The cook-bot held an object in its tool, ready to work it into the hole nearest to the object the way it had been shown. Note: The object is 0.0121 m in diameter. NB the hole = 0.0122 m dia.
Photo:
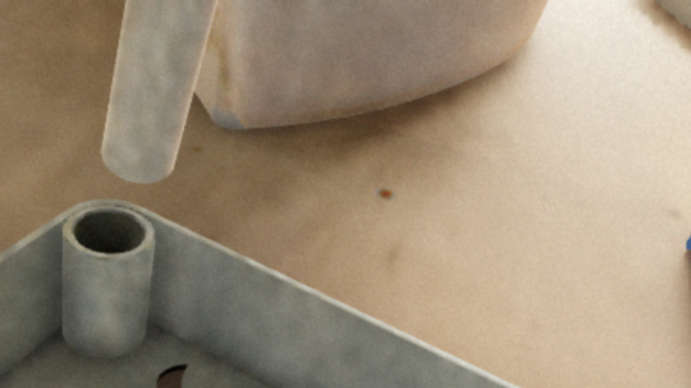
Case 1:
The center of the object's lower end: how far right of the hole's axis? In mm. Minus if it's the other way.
+4.1
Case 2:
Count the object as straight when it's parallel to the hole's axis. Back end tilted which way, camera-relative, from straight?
Toward the camera.
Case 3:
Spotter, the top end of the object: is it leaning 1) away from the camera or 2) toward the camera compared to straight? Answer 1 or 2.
2
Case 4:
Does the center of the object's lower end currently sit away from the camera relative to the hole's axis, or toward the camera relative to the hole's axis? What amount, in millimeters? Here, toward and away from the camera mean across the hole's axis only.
Away, 0.7 mm
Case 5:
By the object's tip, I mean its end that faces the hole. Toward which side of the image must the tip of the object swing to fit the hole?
Right
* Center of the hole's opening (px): [109, 230]
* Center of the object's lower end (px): [138, 158]
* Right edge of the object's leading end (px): [174, 163]
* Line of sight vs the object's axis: 46 degrees
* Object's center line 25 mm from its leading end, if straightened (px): [148, 16]
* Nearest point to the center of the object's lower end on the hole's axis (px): [113, 157]
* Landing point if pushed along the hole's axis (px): [132, 230]
